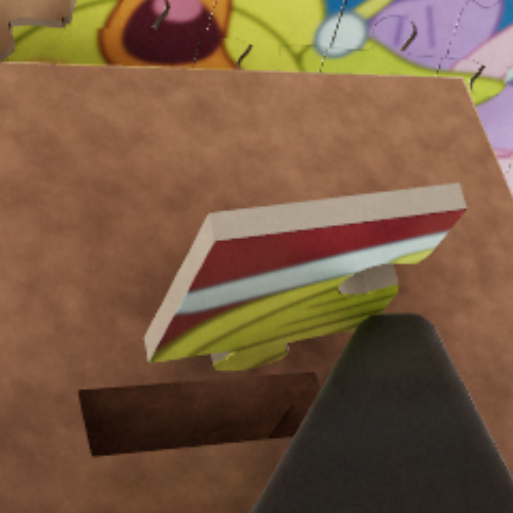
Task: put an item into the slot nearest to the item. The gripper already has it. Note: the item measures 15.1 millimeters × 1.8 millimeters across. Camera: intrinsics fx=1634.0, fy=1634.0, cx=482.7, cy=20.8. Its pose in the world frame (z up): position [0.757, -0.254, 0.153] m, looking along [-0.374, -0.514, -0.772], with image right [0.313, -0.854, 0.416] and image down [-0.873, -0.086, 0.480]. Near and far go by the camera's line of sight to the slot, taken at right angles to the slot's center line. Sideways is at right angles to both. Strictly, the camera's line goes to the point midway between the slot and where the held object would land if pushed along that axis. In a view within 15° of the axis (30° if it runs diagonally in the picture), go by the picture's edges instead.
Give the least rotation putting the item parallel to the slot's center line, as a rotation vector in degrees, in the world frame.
[3, 12, -9]
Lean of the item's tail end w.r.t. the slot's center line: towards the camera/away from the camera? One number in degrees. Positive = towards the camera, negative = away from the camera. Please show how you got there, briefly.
If it were straight, the item would be seen about 38° from end-on
It's seen about 23° from end-on
Its tail end leans 38 - 23 = 15° towards the camera, so its leading end points away from the camera
Final answer: 15
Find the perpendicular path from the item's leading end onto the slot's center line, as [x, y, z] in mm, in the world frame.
[0.0, -0.2, -0.1]
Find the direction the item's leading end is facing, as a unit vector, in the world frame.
[-0.84, -0.16, -0.52]
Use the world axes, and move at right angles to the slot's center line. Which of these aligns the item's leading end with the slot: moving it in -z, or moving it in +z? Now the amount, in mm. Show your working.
Move right ≈ 0.1 mm, along [-0.21, -0.77, 0.60]
Move away from the camera ≈ 0.2 mm, along [0.26, -0.64, -0.73]
z: 0.1 × 0.6 + 0.2 × -0.73 = -0.1 mm
Final answer: -z, 0.1 mm
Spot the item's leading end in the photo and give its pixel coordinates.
(242, 357)
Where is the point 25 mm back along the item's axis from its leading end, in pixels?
(341, 211)
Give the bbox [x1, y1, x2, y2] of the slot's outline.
[77, 371, 334, 457]
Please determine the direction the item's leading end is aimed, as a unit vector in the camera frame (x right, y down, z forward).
[-0.34, 0.49, 0.80]
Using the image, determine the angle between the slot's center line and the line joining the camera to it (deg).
36°
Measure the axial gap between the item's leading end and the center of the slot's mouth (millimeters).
7.4 mm
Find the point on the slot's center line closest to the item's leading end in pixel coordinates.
(245, 356)
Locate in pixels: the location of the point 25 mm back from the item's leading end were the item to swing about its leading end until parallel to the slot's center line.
(387, 131)
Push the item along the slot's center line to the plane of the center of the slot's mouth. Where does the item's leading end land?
(206, 413)
